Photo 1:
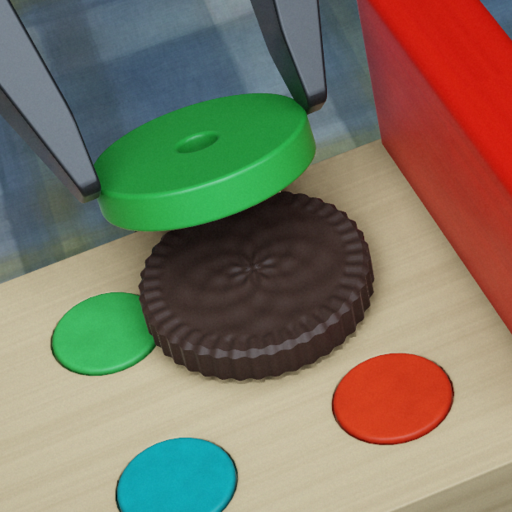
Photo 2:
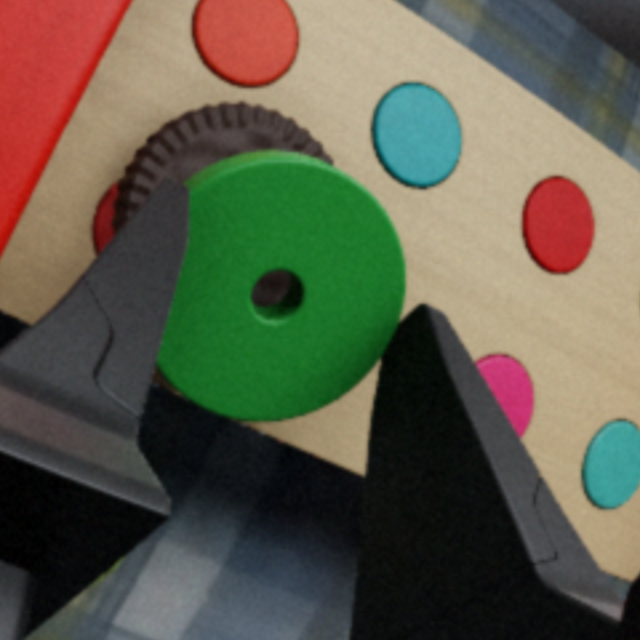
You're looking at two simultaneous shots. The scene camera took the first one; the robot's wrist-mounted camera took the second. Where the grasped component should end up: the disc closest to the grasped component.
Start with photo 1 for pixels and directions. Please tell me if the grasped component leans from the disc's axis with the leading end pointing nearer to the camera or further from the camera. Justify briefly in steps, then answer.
Leading end at (208, 178)
10 mm back along its center line: (193, 131)
If it were straight, that would be at (198, 138)
The difference has a component of 10.4 px further from the camera
At about 3.32 px/mm, that's 10.4 / 3.32 = 3.1 mm
Its back end leans asin(3.1 / 10) = 18° that way, so its leading end points nearer to the camera
=> Nearer

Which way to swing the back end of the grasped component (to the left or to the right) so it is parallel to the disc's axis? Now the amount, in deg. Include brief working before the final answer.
Leading end at (208, 178)
10 mm back along its center line: (193, 131)
If it were straight, that would be at (198, 138)
The difference has a component of 3.3 px to the left
At about 5.29 px/mm, that's 3.3 / 5.29 = 0.6 mm
Its back end leans asin(0.6 / 10) = 3° that way, so its leading end points to the right
=> Right, 3°

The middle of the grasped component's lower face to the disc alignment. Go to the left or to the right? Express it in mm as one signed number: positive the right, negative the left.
3.8

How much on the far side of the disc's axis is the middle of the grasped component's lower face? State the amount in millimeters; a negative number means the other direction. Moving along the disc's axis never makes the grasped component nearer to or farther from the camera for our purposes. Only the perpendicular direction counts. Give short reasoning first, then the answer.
Photo 1: leading end at (208, 178), disc at (251, 265)
Photo 2: leading end at (265, 282), disc at (244, 226)
Let g be the gap along the axis, d the offset away from photo 1's camera, and s the offset to the right in photo 1
s ≈ -3.8 mm
In photo 1 it looks 18.2 mm out along the axis: 0.74 g + 0.68 d = 18.2
In photo 2 it looks 2.0 mm out along the axis: 0.36 g - 0.66 d - 0.66 s = 2.0
Solving: g = 15.9 mm, d = 9.4 mm
=> 9.4
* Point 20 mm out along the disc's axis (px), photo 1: (232, 188)
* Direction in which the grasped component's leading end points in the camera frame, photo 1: [0.28, 0.88, 0.38]
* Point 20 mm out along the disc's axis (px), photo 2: (288, 219)
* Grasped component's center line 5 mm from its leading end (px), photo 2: (272, 291)
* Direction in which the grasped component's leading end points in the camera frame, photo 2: [-0.14, -0.21, 0.97]
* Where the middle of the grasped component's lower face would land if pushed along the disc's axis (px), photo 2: (231, 281)
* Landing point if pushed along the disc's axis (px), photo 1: (224, 238)

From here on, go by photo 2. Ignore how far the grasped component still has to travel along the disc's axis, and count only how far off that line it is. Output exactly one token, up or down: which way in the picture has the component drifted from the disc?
down

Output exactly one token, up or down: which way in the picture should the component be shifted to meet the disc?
up

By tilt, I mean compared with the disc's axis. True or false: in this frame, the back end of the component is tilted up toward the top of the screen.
False

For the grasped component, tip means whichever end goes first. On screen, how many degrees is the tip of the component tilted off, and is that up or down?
16°, up
